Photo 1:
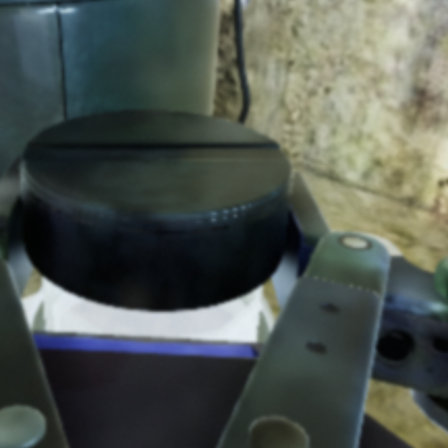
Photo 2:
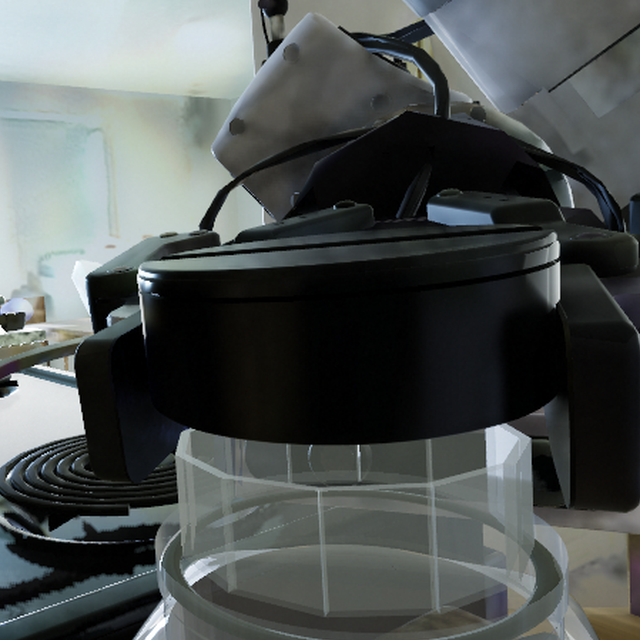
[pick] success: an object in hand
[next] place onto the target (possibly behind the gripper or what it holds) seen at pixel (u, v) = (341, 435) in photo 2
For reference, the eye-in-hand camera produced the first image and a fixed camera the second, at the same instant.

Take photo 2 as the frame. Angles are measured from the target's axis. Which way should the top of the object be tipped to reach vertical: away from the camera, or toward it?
away
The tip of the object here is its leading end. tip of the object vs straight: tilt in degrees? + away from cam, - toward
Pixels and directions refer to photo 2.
+5°
